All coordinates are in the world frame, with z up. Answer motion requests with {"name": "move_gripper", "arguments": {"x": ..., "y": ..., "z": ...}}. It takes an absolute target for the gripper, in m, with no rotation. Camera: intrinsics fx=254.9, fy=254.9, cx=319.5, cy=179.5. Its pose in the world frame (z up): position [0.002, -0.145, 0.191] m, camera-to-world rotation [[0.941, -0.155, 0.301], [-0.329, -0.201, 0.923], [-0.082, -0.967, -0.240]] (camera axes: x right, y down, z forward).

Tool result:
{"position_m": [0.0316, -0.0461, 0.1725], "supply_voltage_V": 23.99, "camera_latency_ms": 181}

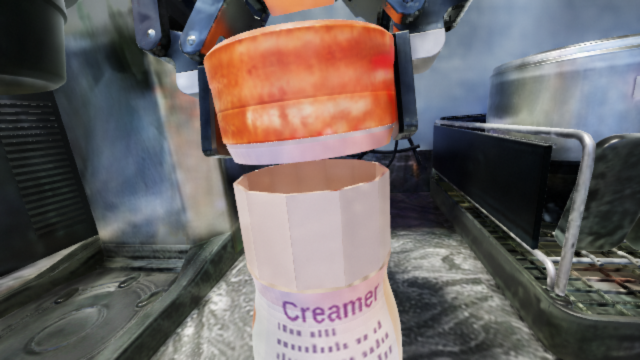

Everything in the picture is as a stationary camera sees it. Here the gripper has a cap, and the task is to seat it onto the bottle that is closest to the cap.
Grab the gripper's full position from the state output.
[0.0316, -0.0461, 0.1725]
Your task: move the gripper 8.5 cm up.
{"name": "move_gripper", "arguments": {"x": 0.0316, "y": -0.0461, "z": 0.2575}}
